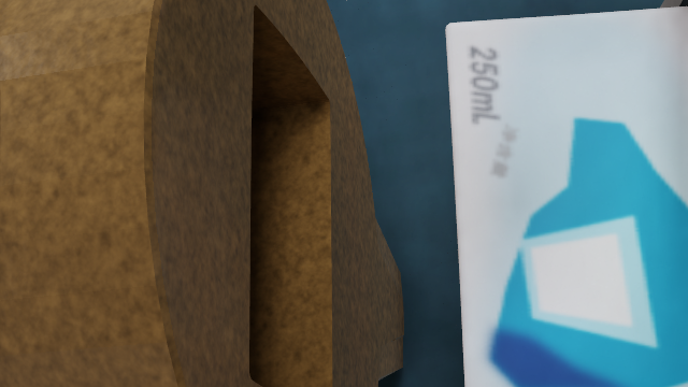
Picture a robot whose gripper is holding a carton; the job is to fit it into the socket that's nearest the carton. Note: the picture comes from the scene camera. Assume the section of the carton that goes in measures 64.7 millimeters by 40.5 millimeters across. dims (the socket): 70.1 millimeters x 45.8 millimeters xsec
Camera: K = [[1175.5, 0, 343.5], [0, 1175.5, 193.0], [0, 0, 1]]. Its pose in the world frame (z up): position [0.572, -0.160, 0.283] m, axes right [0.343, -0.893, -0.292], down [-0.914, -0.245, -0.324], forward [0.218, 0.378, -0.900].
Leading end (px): [456, 230]
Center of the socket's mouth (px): [294, 218]
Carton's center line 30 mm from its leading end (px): [629, 221]
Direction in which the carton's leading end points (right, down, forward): [-0.99, 0.06, 0.09]
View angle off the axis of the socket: 72°
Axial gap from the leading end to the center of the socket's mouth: 31 mm
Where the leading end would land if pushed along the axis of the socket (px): [287, 248]
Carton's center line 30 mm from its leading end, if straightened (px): [630, 212]

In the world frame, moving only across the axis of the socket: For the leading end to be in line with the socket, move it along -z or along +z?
-z

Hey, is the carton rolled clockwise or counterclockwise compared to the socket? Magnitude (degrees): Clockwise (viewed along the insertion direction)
Counterclockwise, 7°

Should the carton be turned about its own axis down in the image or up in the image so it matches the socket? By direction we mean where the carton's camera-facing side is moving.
Up

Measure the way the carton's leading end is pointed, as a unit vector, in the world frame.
[-0.37, 0.91, 0.19]

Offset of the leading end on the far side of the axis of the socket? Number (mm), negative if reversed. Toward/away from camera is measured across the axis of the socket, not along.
-6

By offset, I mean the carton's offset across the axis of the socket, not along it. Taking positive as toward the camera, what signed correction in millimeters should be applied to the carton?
-6 mm

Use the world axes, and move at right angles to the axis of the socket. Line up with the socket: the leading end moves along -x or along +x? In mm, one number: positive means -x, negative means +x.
-7

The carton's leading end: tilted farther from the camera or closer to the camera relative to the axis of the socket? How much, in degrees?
Closer, 10°

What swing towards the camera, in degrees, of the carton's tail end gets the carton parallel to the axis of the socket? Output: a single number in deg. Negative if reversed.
+10

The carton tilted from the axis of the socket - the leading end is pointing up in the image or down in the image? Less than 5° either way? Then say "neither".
neither

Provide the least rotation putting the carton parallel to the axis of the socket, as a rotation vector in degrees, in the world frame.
[-10, -4, 0]
